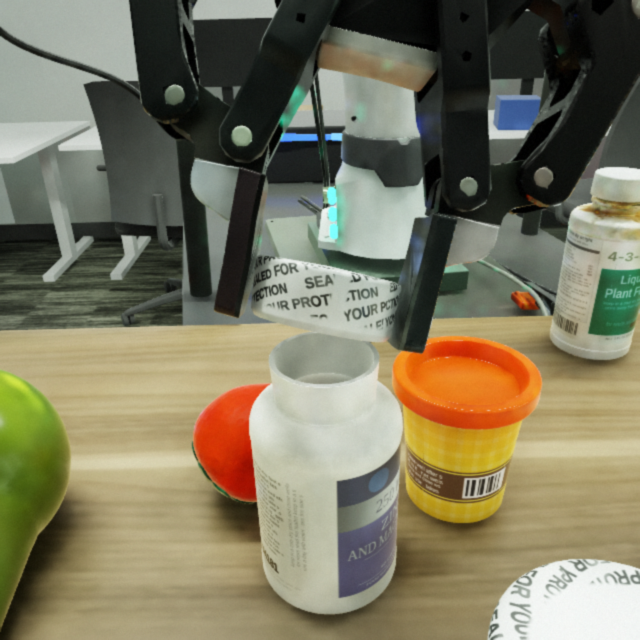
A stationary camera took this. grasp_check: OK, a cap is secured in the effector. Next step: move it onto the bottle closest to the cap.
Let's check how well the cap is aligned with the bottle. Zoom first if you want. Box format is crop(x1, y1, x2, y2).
crop(220, 250, 420, 450)
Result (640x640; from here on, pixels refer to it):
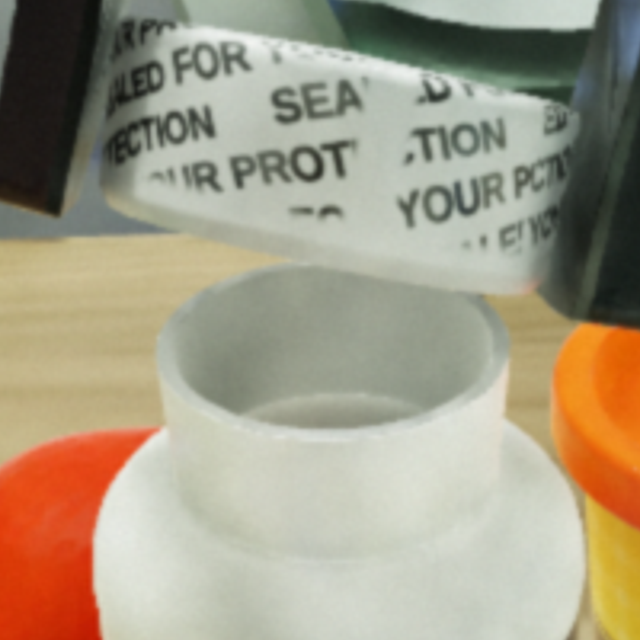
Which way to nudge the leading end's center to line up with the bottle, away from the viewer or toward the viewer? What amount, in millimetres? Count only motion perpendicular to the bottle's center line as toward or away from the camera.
1.8 mm away
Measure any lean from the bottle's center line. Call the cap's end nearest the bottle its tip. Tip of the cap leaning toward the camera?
Yes
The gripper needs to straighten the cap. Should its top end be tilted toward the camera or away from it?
toward
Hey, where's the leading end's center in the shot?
(321, 251)
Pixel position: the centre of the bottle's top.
(332, 340)
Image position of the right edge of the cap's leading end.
(539, 292)
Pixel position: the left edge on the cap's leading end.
(101, 209)
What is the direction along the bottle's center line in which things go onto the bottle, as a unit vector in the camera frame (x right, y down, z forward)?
[0.02, 0.89, 0.46]
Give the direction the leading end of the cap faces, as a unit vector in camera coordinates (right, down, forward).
[-0.19, 0.98, 0.07]
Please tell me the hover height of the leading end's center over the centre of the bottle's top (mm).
10.0
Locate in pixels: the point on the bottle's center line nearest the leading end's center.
(330, 241)
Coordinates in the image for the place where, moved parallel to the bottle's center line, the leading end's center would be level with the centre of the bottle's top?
(323, 350)
